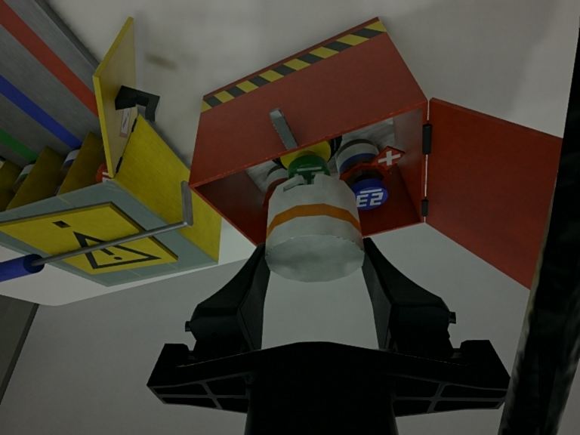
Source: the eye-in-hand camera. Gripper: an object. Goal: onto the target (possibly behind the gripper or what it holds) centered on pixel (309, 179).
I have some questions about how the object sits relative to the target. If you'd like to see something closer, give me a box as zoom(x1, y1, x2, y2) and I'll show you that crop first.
zoom(210, 120, 390, 300)
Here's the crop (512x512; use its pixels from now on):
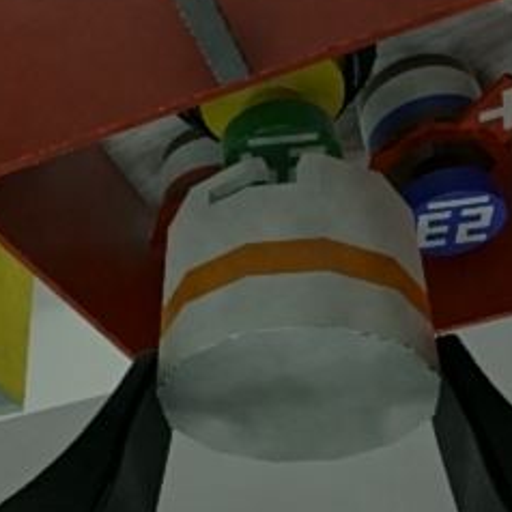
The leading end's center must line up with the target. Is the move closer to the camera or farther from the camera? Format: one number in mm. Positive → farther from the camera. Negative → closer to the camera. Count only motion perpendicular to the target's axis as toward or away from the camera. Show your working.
Leading end at (290, 240), target at (282, 168)
Gap along the axis ≈ 20.5 mm
Pushed straight on, it lands at (281, 181)
Its miss has a component of 12.0 px farther from the camera
Scale that way ≈ 2.4 px/mm
Offset = 12.0 / 2.4 = 5.0 mm
Answer: -5.0
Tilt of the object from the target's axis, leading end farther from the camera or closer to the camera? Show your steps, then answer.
If it were straight, the object would be seen about 54° from end-on
It's seen about 50° from end-on
Its tail end leans 54 - 50 = 4° closer to the camera, so its leading end points farther from the camera
Answer: Farther
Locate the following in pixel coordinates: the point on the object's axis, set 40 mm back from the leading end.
(296, 372)
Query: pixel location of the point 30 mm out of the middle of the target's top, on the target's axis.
(296, 258)
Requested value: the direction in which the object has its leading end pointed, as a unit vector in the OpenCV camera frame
[0.01, -0.80, 0.61]
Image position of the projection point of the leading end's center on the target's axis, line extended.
(291, 228)
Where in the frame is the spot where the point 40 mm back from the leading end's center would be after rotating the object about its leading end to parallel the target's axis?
(310, 376)
